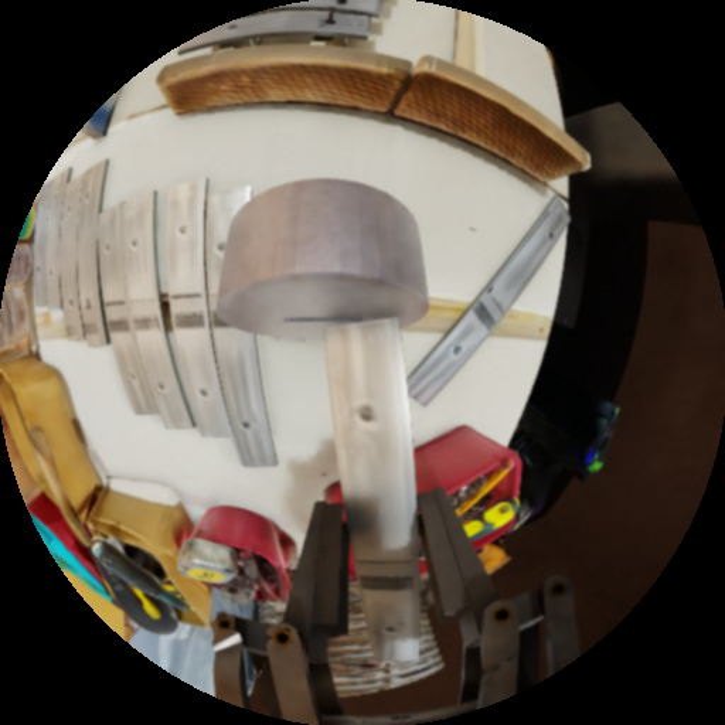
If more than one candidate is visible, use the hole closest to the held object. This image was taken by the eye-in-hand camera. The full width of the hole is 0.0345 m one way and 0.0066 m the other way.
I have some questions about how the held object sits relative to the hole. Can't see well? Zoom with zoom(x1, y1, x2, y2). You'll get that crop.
zoom(130, 210, 500, 580)
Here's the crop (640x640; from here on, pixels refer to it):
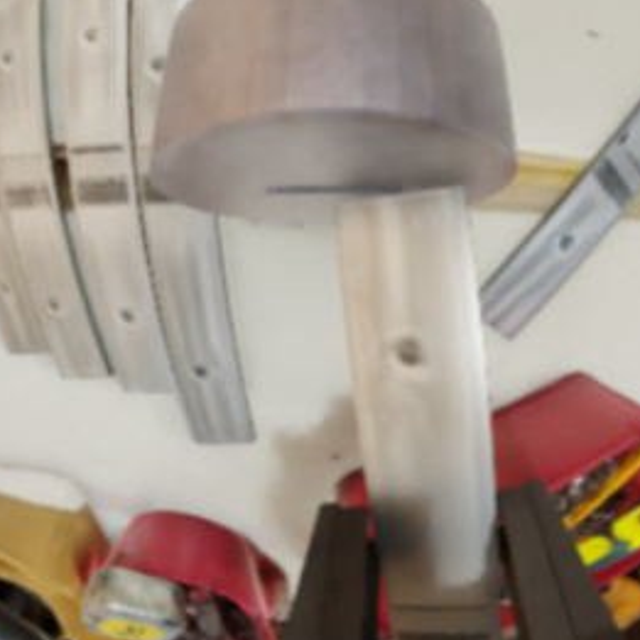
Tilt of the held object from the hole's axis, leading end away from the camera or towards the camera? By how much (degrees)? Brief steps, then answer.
If it were straight, the held object would be seen about 76° from end-on
It's seen about 77° from end-on
Its rear end leans 77 - 76 = 1° away from the camera, so its leading end points towards the camera
Final answer: Towards, 1°
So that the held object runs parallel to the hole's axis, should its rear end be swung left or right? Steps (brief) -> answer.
Leading end at (398, 197)
50 mm back along its center line: (421, 399)
If it were straight, that would be at (406, 401)
The difference has a component of 14.9 px right
At about 4.12 px/mm, that's 14.9 / 4.12 = 3.6 mm
Its rear end leans asin(3.6 / 50) = 4° that way, so its leading end points left
Final answer: Left
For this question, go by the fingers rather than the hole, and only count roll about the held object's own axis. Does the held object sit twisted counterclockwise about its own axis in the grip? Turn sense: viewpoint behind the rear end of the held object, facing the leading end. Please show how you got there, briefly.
Across its leading end, its midline runs from (335, 207) to (465, 187)
Square in the fingers, that would run from (332, 205) to (464, 189)
So it's rolled about 10° counterclockwise
Final answer: Yes
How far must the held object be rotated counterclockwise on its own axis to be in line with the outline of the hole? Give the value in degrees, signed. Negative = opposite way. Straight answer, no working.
-22
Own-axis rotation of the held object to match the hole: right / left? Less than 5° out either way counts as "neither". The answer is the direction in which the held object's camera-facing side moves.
Right
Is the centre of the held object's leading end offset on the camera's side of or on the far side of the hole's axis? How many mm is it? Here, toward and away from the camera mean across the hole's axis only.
Unclear from this view: somewhere between 10.0 mm to the camera's side and 0.0 mm. A closer look or another angle would help.
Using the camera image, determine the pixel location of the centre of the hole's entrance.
(333, 189)
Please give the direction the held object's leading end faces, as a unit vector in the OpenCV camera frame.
[-0.11, -0.99, 0.07]
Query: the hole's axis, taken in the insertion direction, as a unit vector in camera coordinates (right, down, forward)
[-0.04, -0.99, 0.10]
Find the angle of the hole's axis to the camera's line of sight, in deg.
74°
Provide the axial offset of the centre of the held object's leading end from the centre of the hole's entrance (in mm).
2.9 mm
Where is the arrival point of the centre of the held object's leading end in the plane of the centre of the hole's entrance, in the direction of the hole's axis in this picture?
(398, 185)
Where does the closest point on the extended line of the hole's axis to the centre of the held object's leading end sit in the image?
(333, 200)
